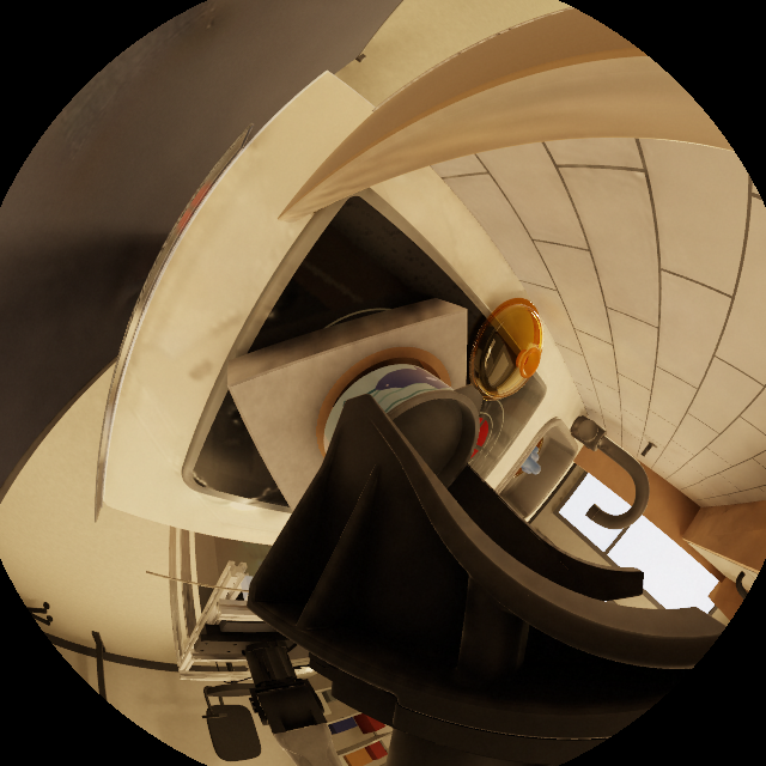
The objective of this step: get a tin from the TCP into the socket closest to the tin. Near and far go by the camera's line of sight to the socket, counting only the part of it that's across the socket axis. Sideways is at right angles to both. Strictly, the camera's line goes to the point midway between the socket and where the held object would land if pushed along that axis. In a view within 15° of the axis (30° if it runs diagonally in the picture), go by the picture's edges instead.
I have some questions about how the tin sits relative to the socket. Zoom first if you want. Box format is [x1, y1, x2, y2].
[180, 240, 460, 520]
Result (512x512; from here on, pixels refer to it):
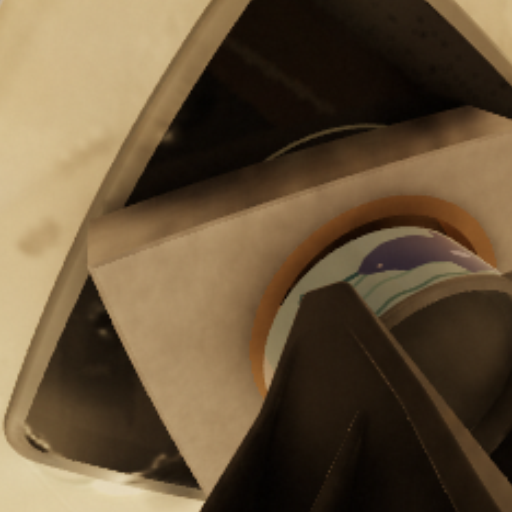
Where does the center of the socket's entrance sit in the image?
(386, 328)
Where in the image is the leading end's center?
(381, 342)
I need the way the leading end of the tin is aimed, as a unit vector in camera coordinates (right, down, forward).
[-0.47, -0.42, 0.78]
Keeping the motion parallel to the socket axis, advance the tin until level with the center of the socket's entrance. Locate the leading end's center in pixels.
(367, 325)
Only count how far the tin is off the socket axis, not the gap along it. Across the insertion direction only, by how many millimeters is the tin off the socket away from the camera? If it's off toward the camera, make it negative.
-6 mm
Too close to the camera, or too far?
Too close.
